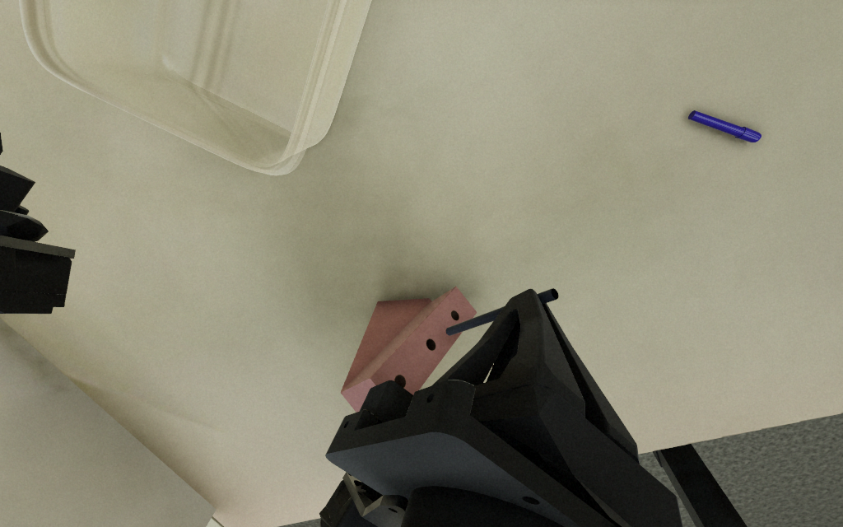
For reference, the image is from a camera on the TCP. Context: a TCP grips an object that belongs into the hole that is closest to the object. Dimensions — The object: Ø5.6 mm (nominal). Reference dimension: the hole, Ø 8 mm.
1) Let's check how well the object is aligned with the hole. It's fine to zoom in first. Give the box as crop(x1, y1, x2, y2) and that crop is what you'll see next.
crop(410, 280, 510, 380)
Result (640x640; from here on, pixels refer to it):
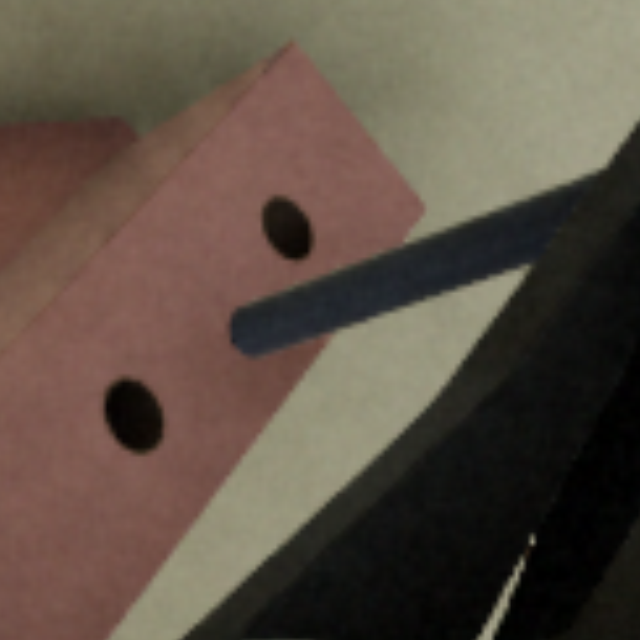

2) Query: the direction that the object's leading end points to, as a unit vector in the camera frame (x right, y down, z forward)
[-0.55, 0.37, 0.75]

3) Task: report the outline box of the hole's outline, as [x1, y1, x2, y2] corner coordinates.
[105, 380, 162, 451]

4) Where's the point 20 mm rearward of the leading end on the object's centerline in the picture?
(375, 286)

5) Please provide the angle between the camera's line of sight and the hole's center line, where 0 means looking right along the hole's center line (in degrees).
42

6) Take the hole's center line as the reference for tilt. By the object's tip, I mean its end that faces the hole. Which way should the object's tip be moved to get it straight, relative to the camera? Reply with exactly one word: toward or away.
toward

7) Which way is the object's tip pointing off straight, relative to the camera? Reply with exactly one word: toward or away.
away

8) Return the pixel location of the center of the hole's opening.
(134, 415)

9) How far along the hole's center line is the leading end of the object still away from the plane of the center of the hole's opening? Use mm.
25 mm

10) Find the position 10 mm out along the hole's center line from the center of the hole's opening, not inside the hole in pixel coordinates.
(189, 387)

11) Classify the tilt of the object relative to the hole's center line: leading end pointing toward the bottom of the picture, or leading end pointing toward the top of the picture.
up

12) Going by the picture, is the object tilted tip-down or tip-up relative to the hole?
tip-up

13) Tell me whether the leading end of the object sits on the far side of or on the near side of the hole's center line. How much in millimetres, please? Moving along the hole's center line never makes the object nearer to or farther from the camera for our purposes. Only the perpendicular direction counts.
4 mm to the near side

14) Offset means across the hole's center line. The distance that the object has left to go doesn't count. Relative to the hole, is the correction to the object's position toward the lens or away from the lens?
Away from the lens

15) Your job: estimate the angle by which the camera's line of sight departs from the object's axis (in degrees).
40

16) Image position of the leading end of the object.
(248, 332)

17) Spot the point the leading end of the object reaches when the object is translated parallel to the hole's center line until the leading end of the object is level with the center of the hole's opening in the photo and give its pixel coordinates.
(102, 407)

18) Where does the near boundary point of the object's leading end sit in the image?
(229, 341)
